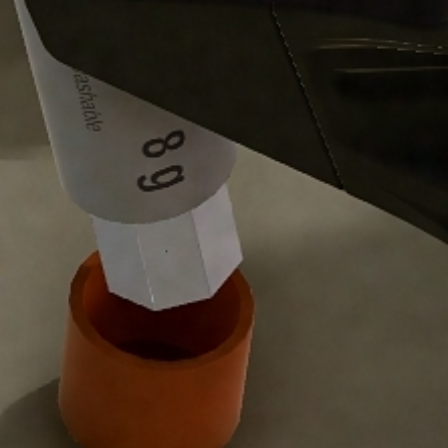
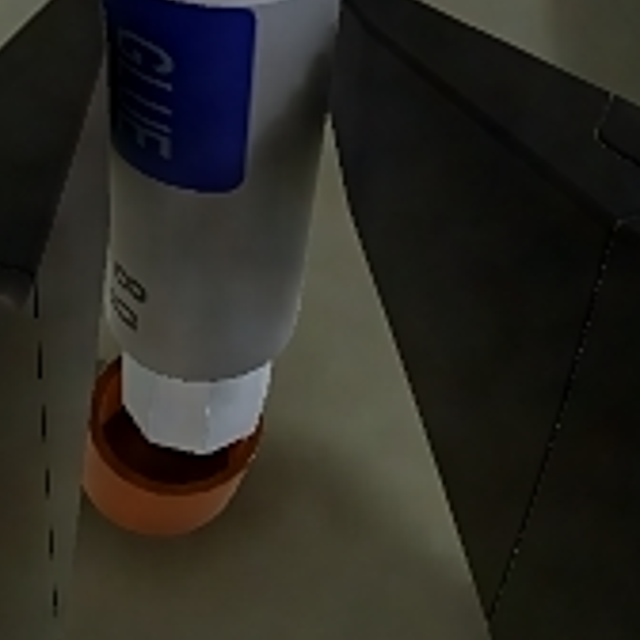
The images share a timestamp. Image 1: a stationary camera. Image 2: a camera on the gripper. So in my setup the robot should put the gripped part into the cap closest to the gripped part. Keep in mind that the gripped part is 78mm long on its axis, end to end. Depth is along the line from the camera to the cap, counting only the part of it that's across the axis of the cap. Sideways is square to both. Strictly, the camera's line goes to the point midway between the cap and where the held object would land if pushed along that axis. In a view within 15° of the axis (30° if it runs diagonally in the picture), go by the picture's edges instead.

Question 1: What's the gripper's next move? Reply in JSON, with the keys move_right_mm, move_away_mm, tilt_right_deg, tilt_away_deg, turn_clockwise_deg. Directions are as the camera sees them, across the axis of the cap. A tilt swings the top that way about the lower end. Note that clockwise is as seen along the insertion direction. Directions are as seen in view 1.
{"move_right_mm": -0.3, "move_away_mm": -1.5, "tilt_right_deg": 14, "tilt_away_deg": 2, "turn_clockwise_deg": 0}
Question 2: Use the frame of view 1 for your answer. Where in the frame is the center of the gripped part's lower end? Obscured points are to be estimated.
[171, 254]
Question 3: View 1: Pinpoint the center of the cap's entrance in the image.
[162, 301]
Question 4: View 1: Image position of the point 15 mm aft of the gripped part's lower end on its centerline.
[150, 166]
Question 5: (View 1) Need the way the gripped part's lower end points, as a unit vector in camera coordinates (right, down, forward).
[0.16, 0.70, 0.69]
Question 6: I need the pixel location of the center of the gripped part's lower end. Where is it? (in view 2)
[195, 396]
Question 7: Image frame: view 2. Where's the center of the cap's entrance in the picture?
[175, 415]
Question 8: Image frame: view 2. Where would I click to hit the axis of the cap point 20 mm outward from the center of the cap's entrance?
[198, 348]
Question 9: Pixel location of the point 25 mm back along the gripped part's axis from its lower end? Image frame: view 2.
[205, 256]
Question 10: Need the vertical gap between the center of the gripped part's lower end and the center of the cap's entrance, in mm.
6.4
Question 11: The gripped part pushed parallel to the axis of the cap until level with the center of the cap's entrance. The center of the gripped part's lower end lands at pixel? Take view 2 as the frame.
[188, 416]
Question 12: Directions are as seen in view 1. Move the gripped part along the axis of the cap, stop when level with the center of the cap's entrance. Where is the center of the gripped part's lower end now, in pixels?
[166, 292]
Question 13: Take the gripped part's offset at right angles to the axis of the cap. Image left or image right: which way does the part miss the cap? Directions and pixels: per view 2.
Image right
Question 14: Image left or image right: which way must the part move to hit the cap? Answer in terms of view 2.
Image left
